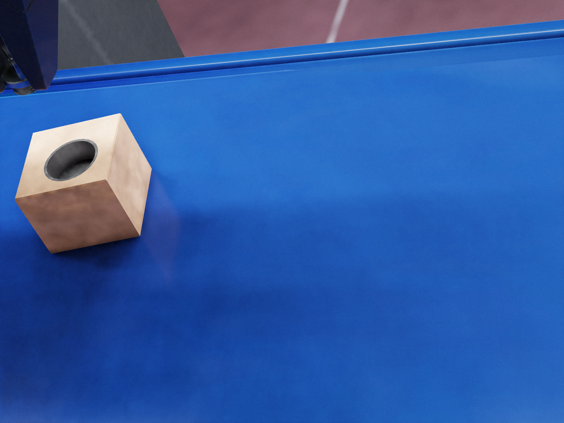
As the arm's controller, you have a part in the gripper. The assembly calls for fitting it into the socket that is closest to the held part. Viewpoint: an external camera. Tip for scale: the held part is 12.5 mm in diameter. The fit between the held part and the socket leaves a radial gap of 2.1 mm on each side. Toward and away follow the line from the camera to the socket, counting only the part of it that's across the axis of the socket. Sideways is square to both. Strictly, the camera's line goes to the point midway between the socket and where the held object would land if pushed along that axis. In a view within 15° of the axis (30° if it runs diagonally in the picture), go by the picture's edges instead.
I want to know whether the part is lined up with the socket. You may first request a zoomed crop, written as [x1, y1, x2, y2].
[0, 60, 170, 230]
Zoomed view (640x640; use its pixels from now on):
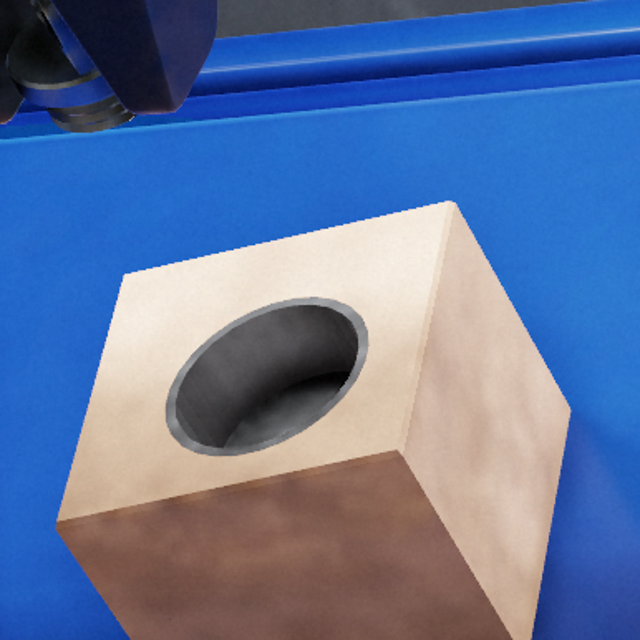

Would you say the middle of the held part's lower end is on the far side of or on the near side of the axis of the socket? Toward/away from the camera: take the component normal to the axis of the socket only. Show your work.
Lower end at (110, 92), socket at (266, 375)
Gap along the axis ≈ 30.6 mm
Pushed straight in, it lands at (274, 359)
Its miss has a component of 10.1 px to the far side
Scale that way ≈ 6.96 px/mm
Offset = 10.1 / 6.96 = 1.5 mm
Answer: far side

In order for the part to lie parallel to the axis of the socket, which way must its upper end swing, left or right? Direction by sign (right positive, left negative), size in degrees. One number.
-3

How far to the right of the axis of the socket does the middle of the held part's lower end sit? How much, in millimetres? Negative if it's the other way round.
1.2

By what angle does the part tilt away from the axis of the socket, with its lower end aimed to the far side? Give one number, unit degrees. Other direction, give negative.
2

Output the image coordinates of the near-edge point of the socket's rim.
(297, 426)

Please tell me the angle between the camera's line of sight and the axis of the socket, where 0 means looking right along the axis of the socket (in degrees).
54°

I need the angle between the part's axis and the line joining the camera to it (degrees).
56°

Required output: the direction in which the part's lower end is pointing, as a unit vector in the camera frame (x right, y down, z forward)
[0.26, 0.68, 0.69]
